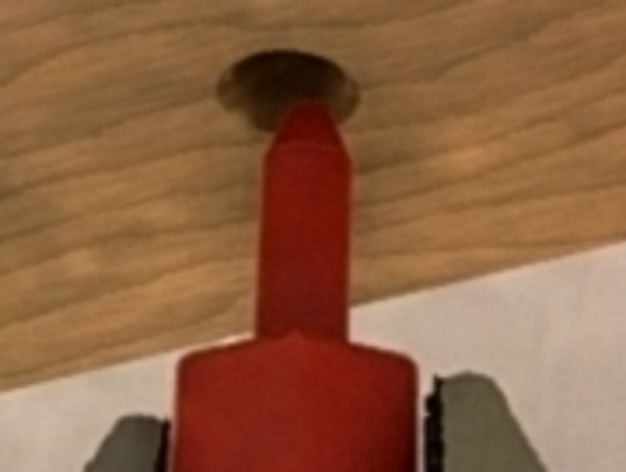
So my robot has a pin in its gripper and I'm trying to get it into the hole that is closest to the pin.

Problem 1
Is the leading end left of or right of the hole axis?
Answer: Right
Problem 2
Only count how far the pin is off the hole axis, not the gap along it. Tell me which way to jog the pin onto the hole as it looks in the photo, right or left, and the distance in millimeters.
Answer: Left, 1.7 millimeters
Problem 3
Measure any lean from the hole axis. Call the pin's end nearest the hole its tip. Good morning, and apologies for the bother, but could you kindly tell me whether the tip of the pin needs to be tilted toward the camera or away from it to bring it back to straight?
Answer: Away
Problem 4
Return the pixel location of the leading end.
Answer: (309, 107)
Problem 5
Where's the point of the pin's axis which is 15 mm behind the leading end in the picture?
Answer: (303, 285)
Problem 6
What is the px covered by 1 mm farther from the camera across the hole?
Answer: 7.8
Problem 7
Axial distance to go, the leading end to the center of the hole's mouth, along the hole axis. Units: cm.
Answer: 0.12 cm
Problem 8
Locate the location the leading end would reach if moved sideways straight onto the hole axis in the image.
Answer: (287, 106)
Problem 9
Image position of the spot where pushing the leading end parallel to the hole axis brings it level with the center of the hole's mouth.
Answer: (310, 95)
